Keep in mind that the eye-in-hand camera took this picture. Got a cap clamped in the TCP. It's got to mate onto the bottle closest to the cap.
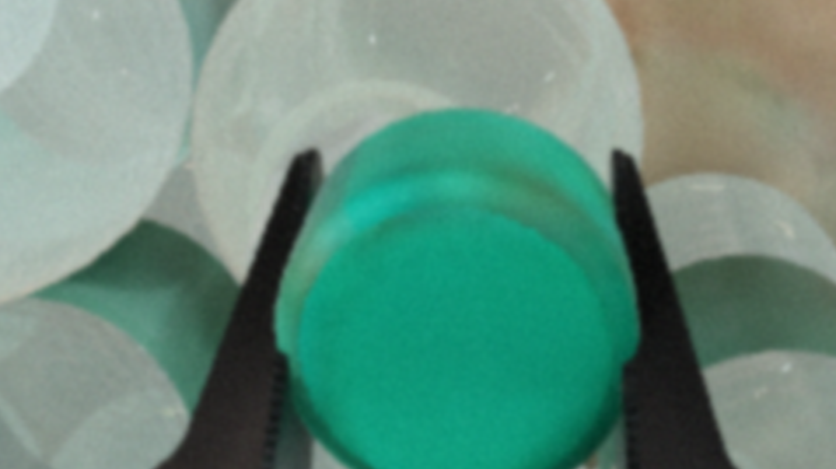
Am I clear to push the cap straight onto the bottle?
No. Swing the cap's rear end 2° left and 7° to the near side, pivoting on its leading end. Move the cap 9.9 mm left and 7.1 mm to the far side. Then push it straight on.
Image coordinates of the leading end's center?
[464, 261]
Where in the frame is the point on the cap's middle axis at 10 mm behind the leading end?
[458, 310]
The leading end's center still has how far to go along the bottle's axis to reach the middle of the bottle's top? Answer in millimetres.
12.9 mm
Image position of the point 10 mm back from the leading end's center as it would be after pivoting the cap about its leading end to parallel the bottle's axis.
[458, 297]
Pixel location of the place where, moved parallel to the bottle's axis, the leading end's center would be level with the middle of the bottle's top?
[471, 223]
